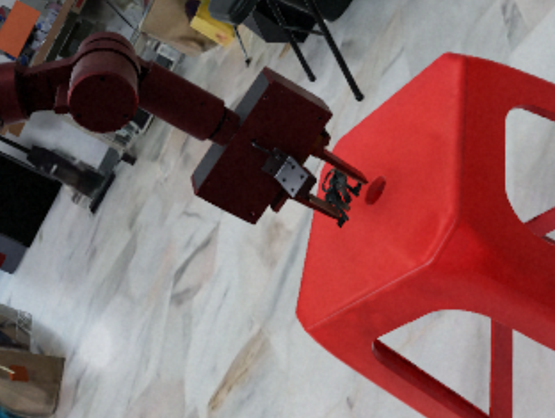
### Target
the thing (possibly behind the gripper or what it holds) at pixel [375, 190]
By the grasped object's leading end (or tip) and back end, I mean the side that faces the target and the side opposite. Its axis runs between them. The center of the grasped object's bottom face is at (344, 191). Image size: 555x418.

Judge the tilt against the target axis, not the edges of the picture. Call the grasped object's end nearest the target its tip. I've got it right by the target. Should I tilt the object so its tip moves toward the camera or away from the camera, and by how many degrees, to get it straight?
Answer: Tip toward the camera, 3°
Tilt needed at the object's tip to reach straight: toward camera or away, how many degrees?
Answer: Toward, 3°
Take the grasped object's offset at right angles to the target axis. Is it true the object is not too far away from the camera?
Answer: Yes
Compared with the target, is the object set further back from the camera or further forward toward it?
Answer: Further forward
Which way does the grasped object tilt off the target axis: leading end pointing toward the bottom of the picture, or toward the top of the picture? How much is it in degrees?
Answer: down, 2°
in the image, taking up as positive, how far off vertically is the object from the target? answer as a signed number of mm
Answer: -17.0 mm
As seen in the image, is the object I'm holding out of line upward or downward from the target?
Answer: downward
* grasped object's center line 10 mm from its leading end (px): (337, 187)
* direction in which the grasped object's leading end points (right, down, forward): [0.84, 0.47, 0.27]
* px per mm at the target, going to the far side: 0.4
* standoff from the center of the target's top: 37.6 mm
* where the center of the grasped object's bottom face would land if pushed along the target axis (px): (373, 207)
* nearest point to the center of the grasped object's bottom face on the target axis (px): (346, 175)
